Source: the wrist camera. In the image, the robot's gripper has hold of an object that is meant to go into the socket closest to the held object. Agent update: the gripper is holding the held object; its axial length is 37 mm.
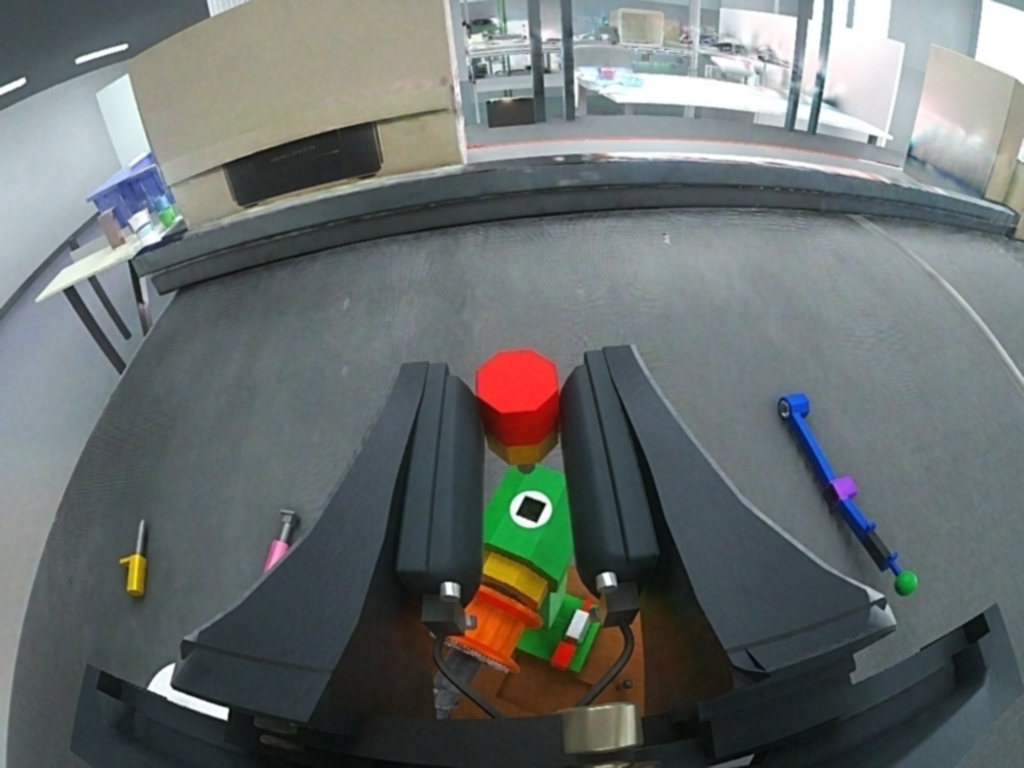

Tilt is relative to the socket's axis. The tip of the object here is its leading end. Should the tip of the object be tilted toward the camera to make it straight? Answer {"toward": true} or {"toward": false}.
{"toward": true}

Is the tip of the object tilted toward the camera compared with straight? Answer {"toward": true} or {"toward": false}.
{"toward": false}

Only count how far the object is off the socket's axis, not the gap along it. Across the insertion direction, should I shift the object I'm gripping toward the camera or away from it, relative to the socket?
I should shift it away from the camera.

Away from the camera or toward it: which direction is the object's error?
Toward the camera.
